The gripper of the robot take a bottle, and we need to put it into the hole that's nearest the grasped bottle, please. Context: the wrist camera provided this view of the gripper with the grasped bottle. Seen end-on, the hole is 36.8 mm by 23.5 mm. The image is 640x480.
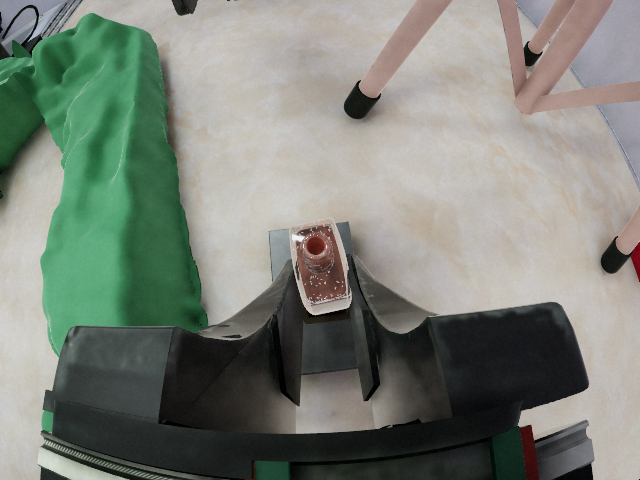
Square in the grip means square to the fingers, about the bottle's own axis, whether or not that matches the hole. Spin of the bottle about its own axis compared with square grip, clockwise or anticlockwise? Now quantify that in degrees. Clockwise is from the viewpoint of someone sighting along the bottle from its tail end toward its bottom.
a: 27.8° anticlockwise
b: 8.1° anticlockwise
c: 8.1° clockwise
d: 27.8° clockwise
b
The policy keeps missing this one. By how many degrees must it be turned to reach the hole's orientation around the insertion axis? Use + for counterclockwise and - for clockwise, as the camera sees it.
-5.0°
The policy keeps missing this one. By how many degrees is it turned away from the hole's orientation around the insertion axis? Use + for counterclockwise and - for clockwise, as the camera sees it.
5.0°
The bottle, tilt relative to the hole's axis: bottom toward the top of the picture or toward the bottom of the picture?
Down
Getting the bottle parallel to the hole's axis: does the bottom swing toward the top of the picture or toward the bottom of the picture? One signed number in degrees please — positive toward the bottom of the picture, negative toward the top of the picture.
-3.1
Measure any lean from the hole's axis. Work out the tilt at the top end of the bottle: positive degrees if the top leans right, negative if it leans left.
-3.3°
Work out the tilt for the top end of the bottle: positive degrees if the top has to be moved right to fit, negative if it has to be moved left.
+3.3°
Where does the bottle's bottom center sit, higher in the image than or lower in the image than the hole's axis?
Lower
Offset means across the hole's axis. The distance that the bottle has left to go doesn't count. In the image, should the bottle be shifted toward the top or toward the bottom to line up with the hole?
Toward the top
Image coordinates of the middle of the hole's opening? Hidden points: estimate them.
(323, 279)
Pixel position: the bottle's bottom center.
(324, 279)
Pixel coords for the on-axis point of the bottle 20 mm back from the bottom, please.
(321, 267)
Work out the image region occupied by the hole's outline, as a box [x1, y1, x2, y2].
[297, 243, 351, 318]
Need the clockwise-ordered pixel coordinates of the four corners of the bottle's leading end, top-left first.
(298, 253), (337, 245), (352, 307), (310, 316)
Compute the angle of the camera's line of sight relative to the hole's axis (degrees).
12.6
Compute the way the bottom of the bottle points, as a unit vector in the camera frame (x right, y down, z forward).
[0.08, 0.39, 0.92]
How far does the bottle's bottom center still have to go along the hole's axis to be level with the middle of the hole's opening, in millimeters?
Hard to tell when looking along the axis: probably 0 to 18 mm. A side view would help.
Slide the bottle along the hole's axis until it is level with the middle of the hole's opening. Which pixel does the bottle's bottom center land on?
(324, 283)
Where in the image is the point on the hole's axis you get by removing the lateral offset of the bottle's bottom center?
(323, 276)
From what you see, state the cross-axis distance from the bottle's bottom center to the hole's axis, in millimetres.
2
